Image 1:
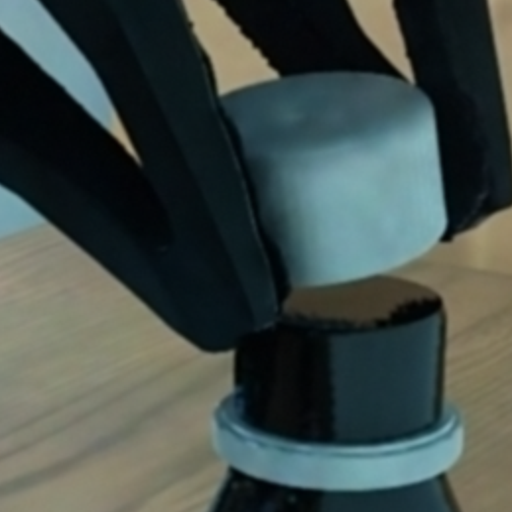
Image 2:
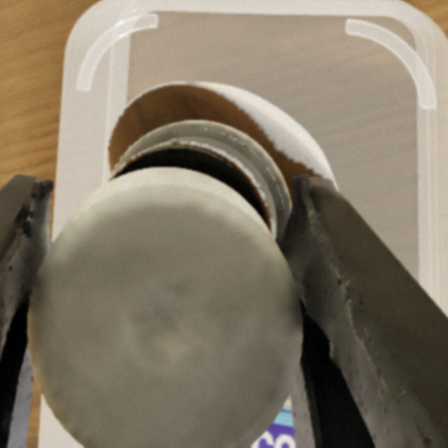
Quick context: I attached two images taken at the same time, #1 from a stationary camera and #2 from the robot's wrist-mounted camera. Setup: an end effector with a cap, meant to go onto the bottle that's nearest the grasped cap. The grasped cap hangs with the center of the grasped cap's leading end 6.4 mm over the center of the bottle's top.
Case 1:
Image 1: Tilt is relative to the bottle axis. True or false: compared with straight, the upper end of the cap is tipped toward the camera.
True
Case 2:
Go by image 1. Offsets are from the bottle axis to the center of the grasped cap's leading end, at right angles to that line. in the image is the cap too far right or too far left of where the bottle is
too far left
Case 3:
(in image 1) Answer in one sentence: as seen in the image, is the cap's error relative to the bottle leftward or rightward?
Its error is leftward.
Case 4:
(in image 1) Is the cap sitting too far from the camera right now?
Yes
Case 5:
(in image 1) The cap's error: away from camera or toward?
Away from the camera.
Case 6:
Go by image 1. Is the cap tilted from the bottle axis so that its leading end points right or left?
right
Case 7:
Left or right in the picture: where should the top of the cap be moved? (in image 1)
Right
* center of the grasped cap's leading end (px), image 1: (318, 235)
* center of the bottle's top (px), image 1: (341, 298)
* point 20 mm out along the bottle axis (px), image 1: (346, 130)
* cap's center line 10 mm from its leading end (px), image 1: (308, 156)
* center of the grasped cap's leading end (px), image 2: (165, 289)
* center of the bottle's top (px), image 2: (179, 237)
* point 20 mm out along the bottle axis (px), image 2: (147, 275)
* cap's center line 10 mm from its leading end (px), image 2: (164, 314)
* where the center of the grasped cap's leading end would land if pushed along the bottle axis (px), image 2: (174, 276)
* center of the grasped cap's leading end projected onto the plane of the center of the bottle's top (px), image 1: (316, 288)
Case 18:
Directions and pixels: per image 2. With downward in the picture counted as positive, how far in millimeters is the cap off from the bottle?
+5.1 mm
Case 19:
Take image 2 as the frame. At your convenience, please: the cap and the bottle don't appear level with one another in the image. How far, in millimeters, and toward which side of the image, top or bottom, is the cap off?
Toward the bottom, 5.1 mm
